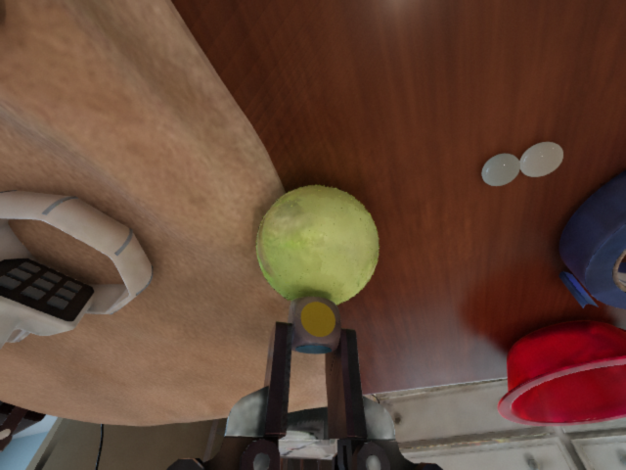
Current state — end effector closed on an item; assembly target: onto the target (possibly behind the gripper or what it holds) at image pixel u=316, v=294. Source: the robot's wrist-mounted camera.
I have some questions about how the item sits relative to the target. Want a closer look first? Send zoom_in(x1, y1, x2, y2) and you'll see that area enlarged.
zoom_in(250, 230, 370, 350)
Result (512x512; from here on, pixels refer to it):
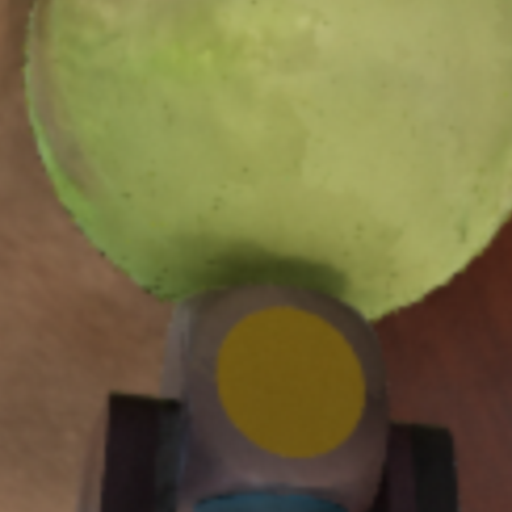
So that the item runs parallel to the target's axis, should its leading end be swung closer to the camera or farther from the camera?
farther
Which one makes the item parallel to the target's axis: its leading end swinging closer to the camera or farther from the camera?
farther
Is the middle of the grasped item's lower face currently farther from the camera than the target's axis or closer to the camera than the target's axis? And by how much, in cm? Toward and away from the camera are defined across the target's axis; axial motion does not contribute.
farther, 0.27 cm
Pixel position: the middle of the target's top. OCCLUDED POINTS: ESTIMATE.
(283,275)
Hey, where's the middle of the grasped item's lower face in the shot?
(265,316)
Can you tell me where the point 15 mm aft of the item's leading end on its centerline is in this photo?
(263,463)
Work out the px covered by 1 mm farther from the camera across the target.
5.9
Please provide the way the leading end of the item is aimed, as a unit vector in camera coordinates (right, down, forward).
[0.02, -0.82, 0.57]
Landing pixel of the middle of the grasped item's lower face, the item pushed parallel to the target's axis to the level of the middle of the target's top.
(266,291)
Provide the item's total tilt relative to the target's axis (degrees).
14.8°
